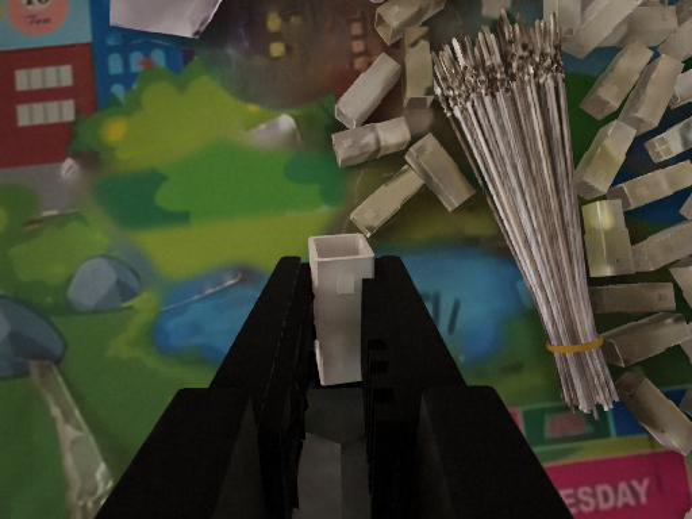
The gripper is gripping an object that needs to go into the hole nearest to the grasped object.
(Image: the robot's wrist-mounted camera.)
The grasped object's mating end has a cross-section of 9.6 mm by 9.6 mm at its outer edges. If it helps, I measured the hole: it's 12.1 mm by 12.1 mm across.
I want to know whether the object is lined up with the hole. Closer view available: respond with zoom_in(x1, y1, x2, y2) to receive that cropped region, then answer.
zoom_in(170, 160, 460, 450)
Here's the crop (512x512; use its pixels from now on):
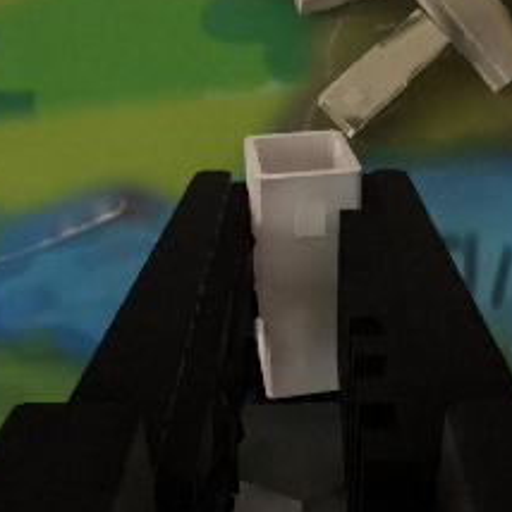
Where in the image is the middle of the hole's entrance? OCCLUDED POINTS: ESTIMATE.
(299, 376)
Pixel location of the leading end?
(301, 364)
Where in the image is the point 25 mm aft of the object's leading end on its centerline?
(300, 162)
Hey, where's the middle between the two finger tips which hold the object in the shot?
(301, 240)
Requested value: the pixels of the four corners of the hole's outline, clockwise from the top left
(249, 354), (347, 352), (356, 402), (242, 404)
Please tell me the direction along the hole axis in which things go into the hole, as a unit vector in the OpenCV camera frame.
[0.01, 0.99, 0.17]
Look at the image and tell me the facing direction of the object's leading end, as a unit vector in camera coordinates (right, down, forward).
[0.00, 0.89, 0.45]
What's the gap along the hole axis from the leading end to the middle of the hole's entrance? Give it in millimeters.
3 mm
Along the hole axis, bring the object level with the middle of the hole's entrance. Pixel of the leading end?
(302, 385)
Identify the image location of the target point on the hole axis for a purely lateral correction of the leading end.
(298, 355)
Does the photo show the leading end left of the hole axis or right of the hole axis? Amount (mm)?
0 mm
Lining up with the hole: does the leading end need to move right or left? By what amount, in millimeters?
0 mm
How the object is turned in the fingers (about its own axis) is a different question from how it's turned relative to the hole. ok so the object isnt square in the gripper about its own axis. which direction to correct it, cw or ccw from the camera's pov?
cw
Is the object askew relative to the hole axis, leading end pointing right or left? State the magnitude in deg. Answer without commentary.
left, 0.2°
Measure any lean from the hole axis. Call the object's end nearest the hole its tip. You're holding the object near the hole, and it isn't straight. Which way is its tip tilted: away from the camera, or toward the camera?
away
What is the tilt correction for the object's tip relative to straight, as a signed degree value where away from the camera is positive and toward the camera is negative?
-17.2°
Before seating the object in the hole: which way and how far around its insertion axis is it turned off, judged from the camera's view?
counterclockwise 8.7°
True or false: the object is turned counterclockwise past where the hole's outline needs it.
True
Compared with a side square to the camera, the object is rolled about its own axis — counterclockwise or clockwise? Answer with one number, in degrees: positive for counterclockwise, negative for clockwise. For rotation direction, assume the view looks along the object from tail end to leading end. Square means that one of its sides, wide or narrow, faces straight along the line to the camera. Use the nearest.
9.4
